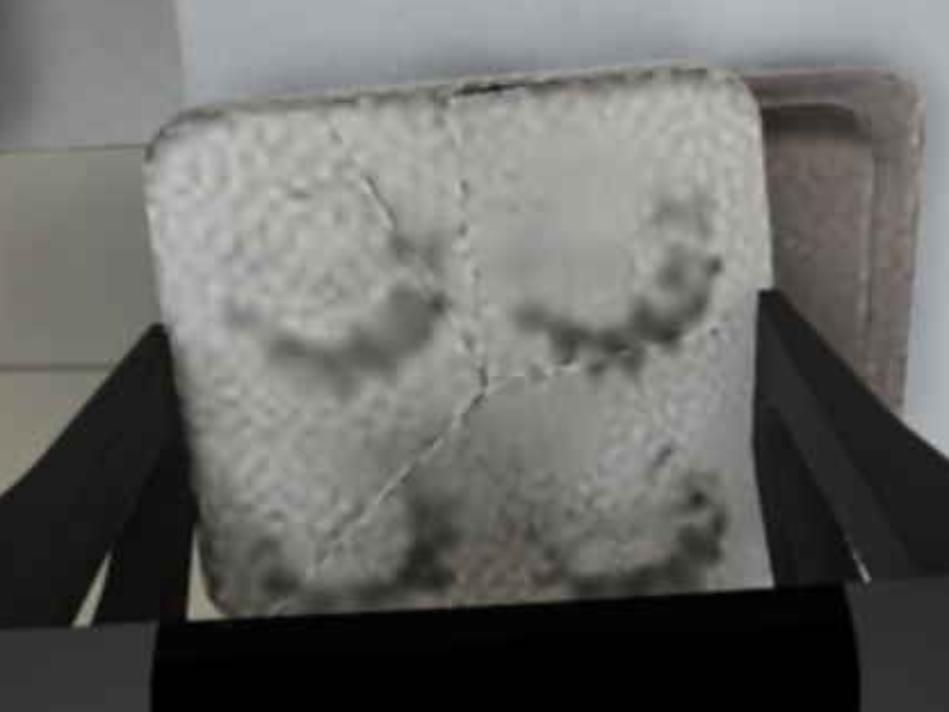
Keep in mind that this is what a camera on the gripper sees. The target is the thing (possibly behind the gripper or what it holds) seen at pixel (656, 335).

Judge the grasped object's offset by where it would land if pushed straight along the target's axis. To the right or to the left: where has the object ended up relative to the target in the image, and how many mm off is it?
To the left, 26 mm
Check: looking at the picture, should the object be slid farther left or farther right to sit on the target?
Farther right
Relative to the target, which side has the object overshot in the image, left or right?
Left
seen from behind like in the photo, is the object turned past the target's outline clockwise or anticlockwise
anticlockwise
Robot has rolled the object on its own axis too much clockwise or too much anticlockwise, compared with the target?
anticlockwise
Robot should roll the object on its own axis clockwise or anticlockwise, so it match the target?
clockwise
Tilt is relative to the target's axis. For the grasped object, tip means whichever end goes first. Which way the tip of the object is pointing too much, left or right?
It points too much to the left.
